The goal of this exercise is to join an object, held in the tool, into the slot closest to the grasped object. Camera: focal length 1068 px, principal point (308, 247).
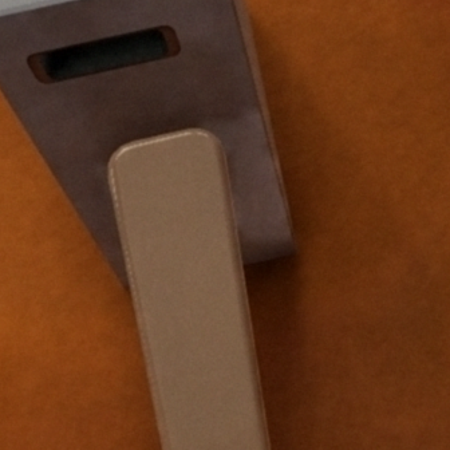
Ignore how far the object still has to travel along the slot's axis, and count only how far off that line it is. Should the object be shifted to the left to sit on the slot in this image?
Yes

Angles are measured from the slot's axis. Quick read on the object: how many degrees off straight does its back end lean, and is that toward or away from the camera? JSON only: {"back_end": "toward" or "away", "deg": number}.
{"back_end": "away", "deg": 3}

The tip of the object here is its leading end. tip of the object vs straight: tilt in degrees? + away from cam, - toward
-3°
